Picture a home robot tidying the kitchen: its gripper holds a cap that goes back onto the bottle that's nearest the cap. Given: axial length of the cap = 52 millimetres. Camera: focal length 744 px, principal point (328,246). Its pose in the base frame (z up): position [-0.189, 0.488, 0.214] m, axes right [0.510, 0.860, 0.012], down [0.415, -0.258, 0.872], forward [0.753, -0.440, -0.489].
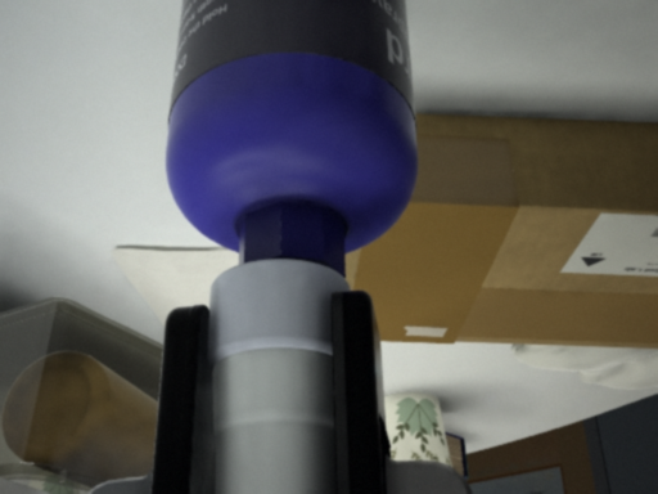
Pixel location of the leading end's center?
(280,290)

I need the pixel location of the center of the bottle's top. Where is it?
(291,281)

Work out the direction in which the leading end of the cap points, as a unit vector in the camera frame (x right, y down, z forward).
[-0.02, -0.88, 0.47]

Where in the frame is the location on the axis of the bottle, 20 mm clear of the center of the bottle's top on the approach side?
(289,388)

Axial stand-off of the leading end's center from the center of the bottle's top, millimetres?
2 mm

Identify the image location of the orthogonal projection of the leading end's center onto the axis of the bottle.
(291,291)

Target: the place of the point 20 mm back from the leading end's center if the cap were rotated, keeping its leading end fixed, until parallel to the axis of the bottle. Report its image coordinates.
(278,398)

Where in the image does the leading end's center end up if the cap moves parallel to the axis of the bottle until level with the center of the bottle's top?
(281,280)

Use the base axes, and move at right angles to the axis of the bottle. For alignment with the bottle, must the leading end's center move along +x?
Yes

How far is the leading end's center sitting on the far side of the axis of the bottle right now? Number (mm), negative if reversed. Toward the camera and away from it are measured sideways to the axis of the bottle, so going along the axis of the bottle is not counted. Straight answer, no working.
0

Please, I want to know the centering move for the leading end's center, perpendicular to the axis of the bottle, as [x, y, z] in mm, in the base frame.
[1.4, 1.3, 0.0]

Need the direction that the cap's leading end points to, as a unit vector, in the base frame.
[-0.02, 0.00, -1.00]

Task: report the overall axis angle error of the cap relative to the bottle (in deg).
1

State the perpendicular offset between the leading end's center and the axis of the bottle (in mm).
2
